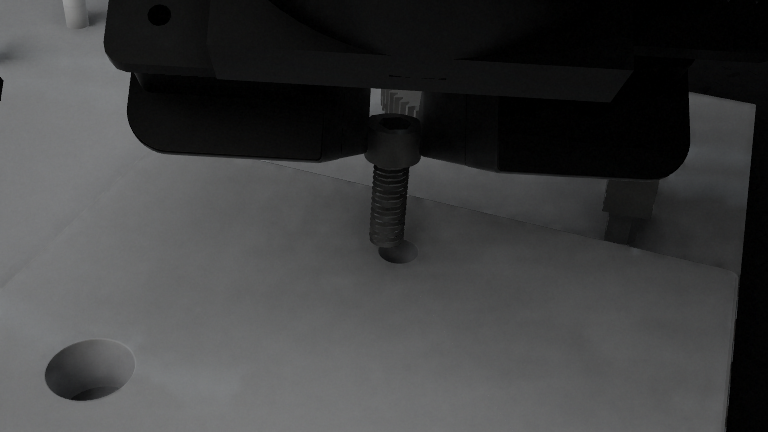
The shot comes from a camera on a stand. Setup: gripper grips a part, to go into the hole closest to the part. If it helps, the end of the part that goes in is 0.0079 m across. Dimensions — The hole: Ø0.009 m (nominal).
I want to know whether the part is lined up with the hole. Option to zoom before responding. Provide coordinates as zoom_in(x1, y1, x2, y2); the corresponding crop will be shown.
zoom_in(260, 70, 470, 280)
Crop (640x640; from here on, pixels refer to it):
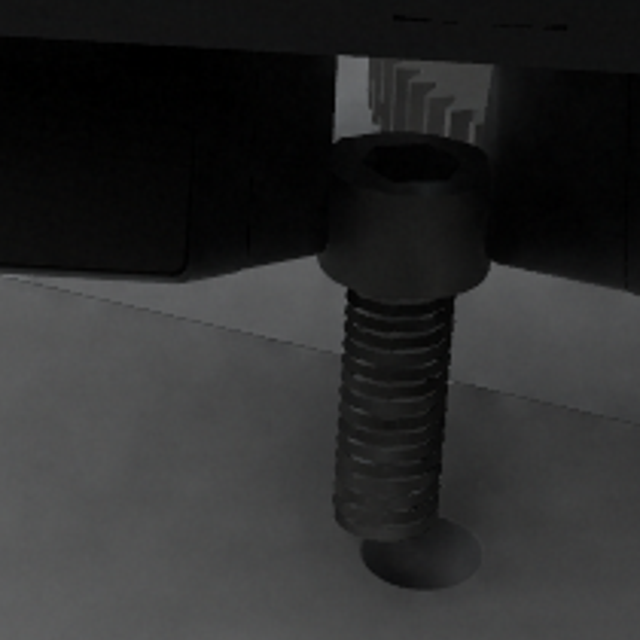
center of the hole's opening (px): (422, 550)
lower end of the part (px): (384, 515)
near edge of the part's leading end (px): (382, 541)
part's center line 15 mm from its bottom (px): (398, 332)
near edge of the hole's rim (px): (420, 588)
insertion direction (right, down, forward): [-0.04, 0.81, 0.58]
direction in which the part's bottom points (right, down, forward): [-0.06, 0.89, 0.46]
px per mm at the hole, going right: 13.2
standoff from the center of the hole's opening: 4.5 mm
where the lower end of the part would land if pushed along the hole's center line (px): (382, 563)
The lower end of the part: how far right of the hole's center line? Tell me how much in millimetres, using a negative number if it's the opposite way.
-3.0
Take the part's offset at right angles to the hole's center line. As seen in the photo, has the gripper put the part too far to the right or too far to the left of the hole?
It has put it too far to the left.
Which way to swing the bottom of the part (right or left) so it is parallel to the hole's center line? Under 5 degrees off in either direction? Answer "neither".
neither
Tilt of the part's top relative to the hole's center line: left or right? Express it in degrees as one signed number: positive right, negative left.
+1
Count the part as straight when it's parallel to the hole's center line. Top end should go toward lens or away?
toward
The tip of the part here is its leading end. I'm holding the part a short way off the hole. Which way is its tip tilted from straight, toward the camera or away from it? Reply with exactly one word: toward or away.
toward
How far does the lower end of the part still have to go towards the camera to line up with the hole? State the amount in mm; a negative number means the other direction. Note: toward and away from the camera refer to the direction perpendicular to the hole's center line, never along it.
-1.8
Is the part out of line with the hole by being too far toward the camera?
Yes
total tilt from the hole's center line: 9 degrees
